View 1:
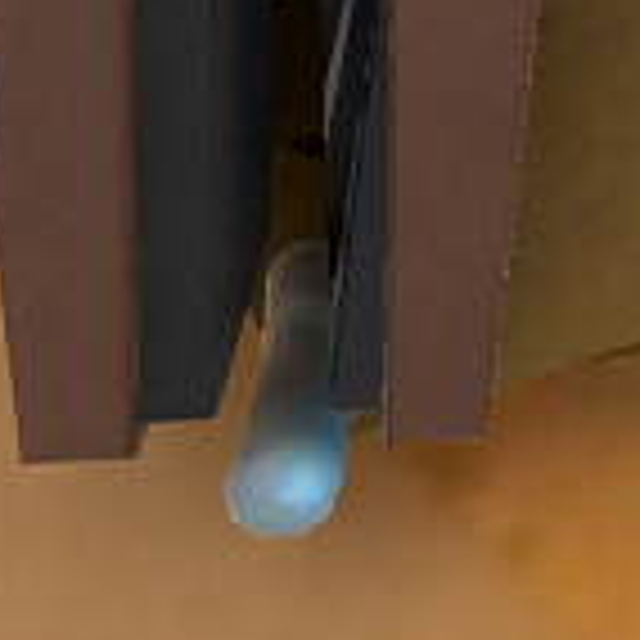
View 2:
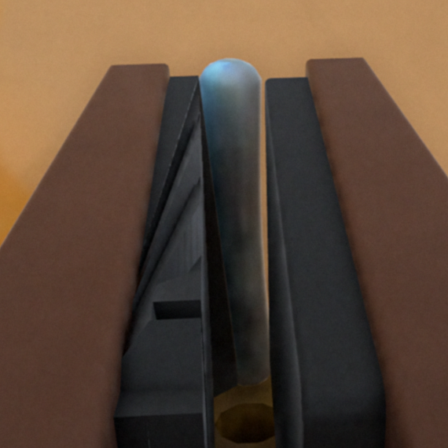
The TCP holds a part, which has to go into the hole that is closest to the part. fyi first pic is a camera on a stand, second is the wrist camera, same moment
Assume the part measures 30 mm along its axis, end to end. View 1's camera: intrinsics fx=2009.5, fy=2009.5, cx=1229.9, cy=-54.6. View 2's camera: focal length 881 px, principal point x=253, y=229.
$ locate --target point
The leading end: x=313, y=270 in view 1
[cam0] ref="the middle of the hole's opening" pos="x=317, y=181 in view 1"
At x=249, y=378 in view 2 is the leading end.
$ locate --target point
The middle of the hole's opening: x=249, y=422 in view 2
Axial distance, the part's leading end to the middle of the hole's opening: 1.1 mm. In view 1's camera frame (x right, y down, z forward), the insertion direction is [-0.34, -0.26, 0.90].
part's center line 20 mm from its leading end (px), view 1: x=293, y=409
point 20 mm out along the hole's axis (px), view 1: x=288, y=332
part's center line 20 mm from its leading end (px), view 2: x=236, y=183
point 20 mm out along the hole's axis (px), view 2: x=241, y=213
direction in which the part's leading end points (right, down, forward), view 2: [0.05, 0.86, 0.50]
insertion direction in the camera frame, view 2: [0.03, 0.90, 0.43]
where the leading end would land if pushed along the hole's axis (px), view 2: x=249, y=387
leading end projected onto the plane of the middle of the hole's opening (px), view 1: x=315, y=263
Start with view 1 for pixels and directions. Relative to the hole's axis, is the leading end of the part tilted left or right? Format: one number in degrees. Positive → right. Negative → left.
0
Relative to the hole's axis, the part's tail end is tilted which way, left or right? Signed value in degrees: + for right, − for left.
0
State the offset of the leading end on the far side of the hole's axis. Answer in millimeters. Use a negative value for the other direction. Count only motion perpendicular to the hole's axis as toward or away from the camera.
5
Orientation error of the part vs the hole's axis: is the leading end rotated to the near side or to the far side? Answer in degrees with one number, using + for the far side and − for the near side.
4
